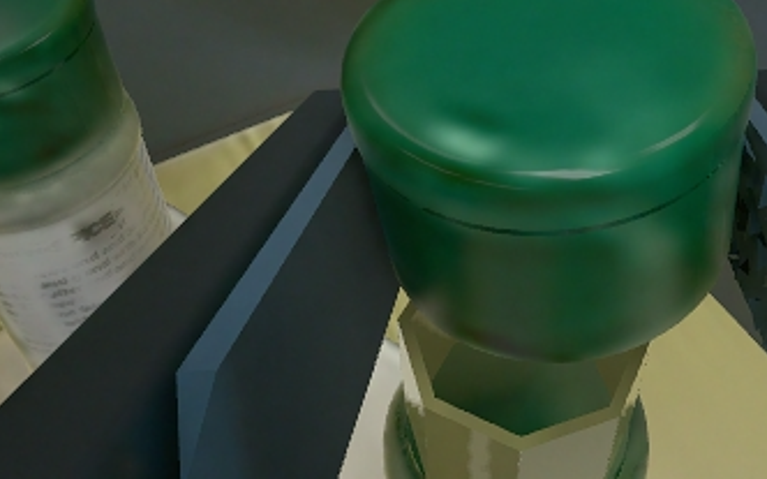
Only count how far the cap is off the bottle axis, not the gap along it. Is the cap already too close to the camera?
No

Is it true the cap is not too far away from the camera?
No

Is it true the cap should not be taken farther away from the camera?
Yes

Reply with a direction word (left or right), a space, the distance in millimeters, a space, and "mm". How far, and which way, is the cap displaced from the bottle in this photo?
right 2.4 mm

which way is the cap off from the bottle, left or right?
right

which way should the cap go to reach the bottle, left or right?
left

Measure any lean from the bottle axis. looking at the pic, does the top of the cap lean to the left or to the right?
left
